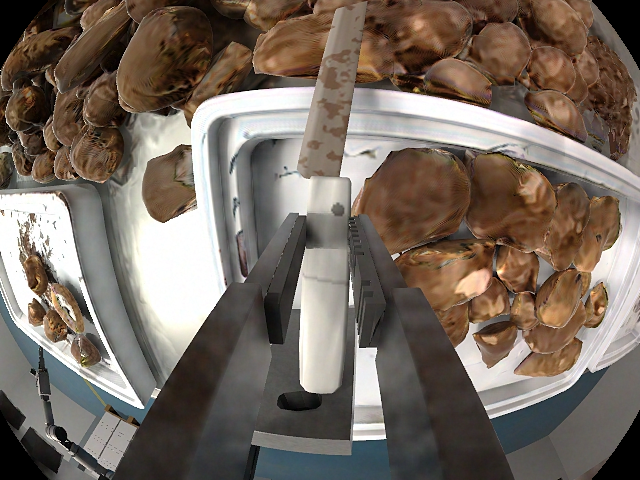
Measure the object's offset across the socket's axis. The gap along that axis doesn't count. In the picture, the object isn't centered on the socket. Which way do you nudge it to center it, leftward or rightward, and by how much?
Leftward, 11.3 mm
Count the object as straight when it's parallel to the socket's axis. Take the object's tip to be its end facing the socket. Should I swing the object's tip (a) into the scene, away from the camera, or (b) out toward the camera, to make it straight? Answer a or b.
a
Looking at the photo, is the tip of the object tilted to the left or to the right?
To the left.
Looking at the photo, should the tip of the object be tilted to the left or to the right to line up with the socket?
To the right.
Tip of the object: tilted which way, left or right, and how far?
13.0° to the left
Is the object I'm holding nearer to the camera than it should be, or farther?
It's nearer than it should be.
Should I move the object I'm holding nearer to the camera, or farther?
I should move it farther.
